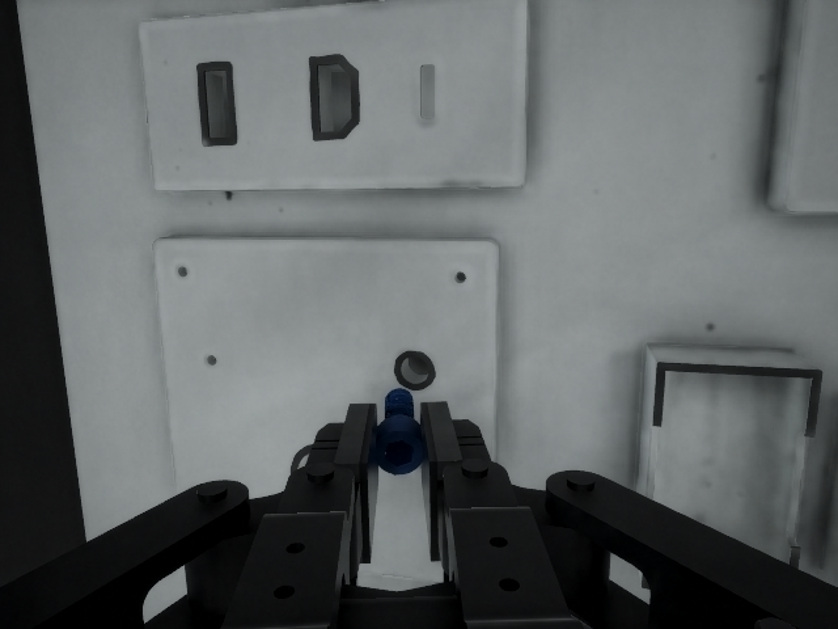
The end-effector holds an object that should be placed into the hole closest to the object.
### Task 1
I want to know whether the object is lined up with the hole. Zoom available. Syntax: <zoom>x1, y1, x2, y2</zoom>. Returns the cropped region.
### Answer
<zoom>280, 340, 420, 480</zoom>
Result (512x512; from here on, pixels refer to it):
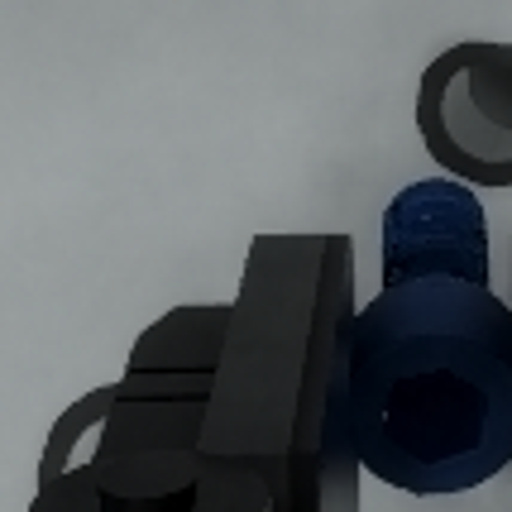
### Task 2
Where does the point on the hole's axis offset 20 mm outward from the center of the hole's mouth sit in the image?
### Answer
(429, 190)
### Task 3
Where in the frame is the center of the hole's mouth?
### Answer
(490, 114)
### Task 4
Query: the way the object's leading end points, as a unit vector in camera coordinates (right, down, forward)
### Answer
[-0.03, -0.33, 0.94]
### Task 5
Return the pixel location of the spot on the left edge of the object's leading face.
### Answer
(382, 223)
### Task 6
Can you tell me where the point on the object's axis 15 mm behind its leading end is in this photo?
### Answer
(434, 316)
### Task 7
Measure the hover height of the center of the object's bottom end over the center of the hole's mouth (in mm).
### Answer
11.4
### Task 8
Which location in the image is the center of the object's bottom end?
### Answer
(434, 221)
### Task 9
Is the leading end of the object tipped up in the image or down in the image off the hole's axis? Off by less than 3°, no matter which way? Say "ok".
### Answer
Up
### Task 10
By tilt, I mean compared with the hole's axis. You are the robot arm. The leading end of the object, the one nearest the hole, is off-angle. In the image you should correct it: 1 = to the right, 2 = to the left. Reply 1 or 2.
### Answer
1
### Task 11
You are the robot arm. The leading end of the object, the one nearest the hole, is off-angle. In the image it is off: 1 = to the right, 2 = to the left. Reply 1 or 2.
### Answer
2
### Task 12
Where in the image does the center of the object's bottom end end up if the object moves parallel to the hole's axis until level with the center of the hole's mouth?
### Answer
(468, 177)
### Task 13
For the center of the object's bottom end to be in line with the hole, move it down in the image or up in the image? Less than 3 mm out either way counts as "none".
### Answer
Up
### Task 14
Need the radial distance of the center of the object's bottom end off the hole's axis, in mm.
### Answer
5.9
